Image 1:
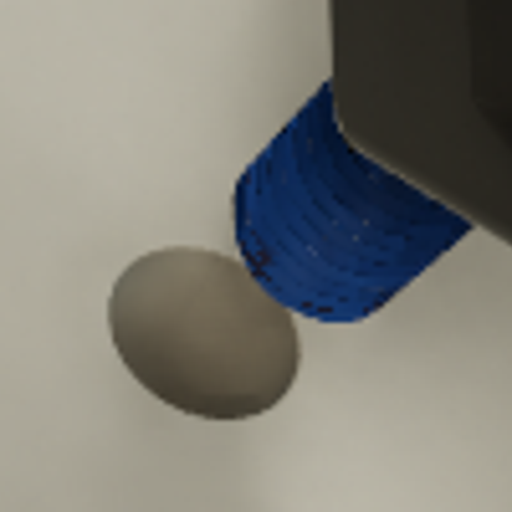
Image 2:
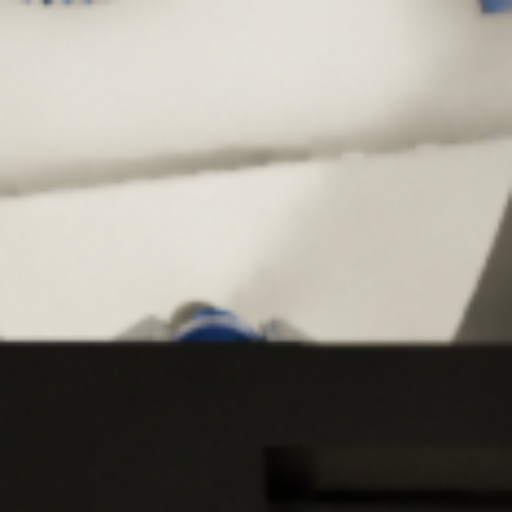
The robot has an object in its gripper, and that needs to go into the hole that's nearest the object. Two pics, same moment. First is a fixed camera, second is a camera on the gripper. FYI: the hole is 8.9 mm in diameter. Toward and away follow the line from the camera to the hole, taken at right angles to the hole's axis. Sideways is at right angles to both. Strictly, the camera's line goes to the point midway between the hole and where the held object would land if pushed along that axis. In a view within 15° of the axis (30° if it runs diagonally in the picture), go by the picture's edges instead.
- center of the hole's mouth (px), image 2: [199, 332]
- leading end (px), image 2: [214, 337]
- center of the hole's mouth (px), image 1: [205, 329]
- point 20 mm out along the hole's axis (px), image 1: [369, 72]
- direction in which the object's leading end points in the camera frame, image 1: [-0.21, 0.48, 0.85]
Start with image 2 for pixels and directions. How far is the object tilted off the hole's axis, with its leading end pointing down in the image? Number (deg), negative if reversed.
-9.3
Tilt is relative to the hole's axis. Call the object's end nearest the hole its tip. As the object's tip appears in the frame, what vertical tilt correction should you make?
Tip tilted down
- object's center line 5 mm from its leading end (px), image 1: [364, 186]
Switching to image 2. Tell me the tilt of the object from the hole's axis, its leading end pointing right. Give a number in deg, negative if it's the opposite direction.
+1.6
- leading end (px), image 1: [316, 234]
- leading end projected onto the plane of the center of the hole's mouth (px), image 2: [213, 336]
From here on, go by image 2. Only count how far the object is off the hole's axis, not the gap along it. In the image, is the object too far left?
No
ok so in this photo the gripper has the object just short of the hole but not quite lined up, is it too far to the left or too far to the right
too far to the right
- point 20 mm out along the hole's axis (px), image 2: [201, 333]
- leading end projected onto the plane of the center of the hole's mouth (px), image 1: [249, 333]
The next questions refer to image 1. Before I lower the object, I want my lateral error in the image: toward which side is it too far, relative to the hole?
The right.
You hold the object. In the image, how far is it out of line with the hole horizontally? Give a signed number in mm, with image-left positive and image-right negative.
-2 mm
